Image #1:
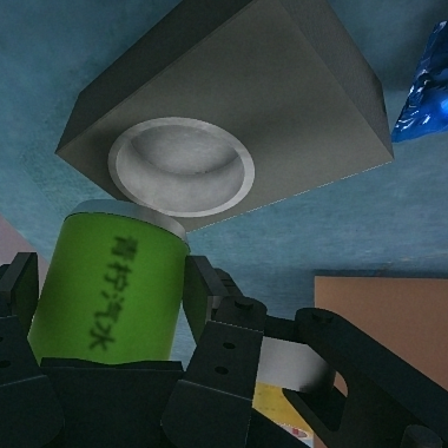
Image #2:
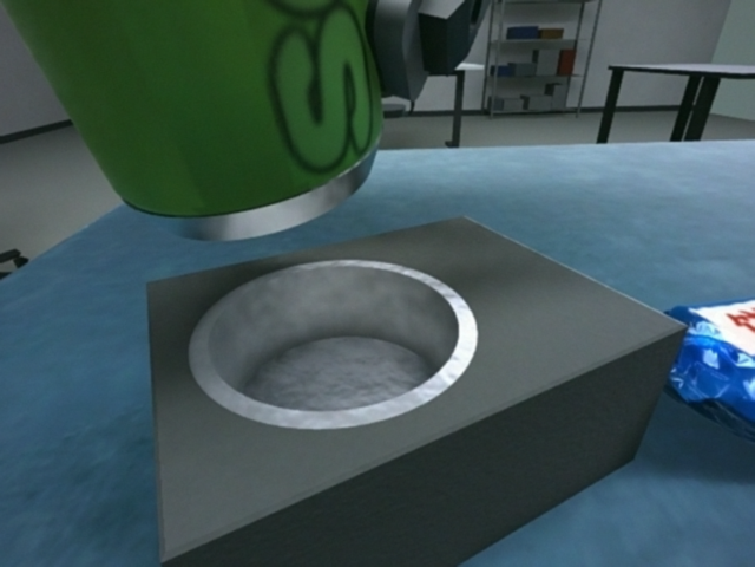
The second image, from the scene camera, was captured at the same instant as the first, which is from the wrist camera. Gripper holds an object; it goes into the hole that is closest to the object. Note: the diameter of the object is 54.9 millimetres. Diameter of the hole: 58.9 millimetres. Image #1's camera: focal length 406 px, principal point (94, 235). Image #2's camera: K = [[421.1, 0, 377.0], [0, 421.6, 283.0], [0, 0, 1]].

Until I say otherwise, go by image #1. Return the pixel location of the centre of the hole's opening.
(177, 174)
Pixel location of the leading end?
(129, 224)
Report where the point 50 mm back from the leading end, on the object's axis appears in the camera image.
(99, 340)
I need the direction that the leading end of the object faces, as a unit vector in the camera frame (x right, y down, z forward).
[0.26, -0.92, 0.28]
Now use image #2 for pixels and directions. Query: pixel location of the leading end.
(264, 175)
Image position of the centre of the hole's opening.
(336, 320)
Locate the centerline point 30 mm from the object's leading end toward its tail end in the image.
(210, 16)
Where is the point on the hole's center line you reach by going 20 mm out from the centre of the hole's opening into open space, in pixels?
(330, 244)
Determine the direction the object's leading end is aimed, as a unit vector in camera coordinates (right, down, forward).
[0.13, 0.74, 0.66]
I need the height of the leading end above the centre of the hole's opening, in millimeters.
33.5 mm
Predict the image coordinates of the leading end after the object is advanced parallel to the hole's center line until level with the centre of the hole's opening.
(283, 305)
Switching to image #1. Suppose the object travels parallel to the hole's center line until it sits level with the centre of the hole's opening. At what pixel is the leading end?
(144, 166)
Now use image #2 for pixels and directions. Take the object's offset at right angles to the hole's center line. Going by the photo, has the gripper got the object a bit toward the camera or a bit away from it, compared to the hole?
A bit away from the camera, 9.9 mm.
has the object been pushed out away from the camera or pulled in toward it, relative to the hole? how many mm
pushed out away from the camera, 9.9 mm
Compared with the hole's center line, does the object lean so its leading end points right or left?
Right
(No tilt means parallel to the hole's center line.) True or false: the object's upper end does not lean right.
true
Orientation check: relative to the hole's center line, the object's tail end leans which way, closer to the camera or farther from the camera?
Closer
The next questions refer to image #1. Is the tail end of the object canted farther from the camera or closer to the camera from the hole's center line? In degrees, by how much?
Farther, 14°
